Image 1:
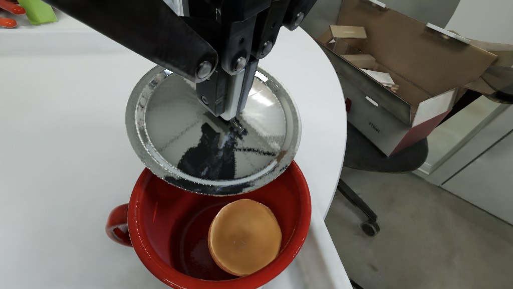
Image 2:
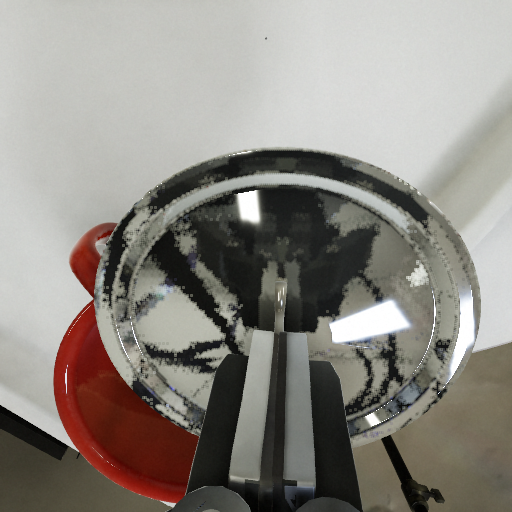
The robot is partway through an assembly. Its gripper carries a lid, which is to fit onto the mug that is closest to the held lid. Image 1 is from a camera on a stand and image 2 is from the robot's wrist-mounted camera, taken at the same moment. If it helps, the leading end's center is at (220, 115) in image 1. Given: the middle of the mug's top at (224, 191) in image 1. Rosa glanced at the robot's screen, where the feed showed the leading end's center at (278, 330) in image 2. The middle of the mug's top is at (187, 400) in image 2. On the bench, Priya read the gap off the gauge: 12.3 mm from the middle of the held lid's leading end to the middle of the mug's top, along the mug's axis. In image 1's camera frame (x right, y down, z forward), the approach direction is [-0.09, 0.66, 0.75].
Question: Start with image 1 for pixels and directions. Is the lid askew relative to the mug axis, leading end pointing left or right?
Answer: left

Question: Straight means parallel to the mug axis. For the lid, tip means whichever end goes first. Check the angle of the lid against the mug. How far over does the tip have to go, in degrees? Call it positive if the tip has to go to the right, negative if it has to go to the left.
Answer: +6°

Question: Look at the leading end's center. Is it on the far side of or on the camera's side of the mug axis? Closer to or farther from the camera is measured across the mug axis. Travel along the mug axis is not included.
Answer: far side

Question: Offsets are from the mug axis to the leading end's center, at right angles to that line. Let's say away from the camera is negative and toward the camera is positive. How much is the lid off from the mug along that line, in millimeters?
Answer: -44 mm

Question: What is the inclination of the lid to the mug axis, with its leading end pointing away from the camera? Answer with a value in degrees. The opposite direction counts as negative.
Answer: 12

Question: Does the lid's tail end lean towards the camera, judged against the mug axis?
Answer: yes
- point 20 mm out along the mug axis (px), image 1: (223, 168)
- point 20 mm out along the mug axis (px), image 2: (172, 447)
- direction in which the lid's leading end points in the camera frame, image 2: [0.08, -0.46, 0.89]
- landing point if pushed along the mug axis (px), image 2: (276, 312)
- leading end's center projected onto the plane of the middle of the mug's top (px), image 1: (221, 130)
